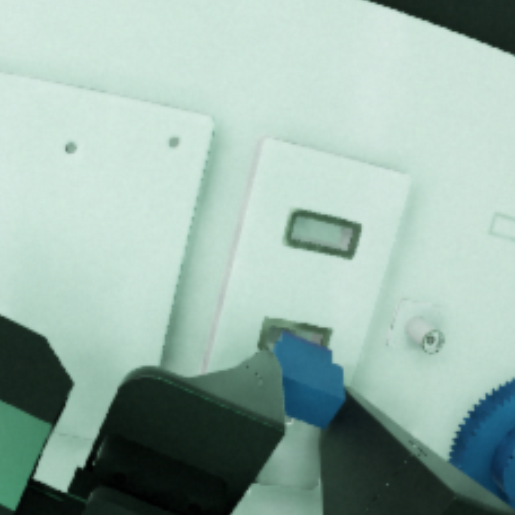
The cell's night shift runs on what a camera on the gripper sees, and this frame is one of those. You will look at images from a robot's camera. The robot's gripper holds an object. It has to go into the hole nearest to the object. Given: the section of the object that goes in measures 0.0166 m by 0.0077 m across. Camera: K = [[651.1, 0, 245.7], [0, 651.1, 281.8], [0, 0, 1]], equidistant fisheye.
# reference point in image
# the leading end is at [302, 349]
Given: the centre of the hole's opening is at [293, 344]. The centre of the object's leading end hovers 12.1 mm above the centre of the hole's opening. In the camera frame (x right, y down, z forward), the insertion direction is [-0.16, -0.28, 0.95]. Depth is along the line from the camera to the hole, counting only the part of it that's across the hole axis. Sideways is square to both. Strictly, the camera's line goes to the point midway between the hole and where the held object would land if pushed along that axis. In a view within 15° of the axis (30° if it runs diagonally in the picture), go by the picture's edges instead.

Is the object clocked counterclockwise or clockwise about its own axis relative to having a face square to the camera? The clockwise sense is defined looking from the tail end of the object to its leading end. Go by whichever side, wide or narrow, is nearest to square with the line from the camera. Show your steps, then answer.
Across its leading end, its midline runs from [277, 340] to [326, 359]
Square to the camera, that would run from [275, 349] to [329, 350]
So it's rolled about 24° clockwise
So: Clockwise
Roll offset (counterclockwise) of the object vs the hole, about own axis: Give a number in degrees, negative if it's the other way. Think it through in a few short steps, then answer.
Across its leading end, its midline runs from [277, 340] to [326, 359]
Matched to the hole, that would run from [276, 342] to [327, 357]
So it's rolled about 6° clockwise
So: -6
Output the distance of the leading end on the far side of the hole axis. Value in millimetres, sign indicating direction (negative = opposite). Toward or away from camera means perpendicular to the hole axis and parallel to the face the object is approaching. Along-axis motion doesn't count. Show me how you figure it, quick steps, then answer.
Leading end at [302, 349], hole at [293, 344]
Gap along the axis ≈ 12.1 mm
Pushed straight in, it lands at [293, 335]
Its miss has a component of 7.1 px closer to the camera
Scale that way ≈ 2.79 px/mm
Offset = 7.1 / 2.79 = 2.5 mm
So: -2.5
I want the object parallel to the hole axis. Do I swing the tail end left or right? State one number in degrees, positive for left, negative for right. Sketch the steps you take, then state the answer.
Leading end at [302, 349]
20 mm back along its center line: [301, 388]
If it were straight, that would be at [319, 377]
The difference has a component of 21.1 px left
At about 3.6 px/mm, that's 21.1 / 3.6 = 5.9 mm
Its tail end leans asin(5.9 / 20) = 17° that way, so its leading end points right
So: -17
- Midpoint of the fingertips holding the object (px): [305, 379]
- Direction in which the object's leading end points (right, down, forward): [0.09, -0.44, 0.89]
